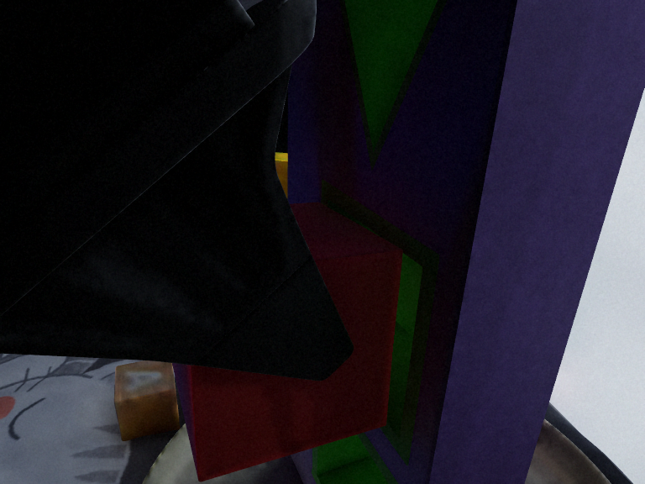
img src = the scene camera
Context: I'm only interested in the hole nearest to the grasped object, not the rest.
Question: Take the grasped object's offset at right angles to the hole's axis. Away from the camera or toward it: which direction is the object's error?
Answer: Away from the camera.

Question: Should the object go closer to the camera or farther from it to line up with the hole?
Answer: Closer

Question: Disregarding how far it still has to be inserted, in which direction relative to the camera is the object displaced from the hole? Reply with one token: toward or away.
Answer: away

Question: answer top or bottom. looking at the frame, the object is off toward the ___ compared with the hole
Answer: top

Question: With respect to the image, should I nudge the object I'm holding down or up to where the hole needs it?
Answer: down

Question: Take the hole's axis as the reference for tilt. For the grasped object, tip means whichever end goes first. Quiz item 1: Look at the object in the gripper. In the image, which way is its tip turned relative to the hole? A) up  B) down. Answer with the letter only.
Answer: B

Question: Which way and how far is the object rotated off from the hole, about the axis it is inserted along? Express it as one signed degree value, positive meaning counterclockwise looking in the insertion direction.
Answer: +4.7°

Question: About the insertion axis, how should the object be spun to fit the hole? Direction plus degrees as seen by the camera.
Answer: CW 4.7°
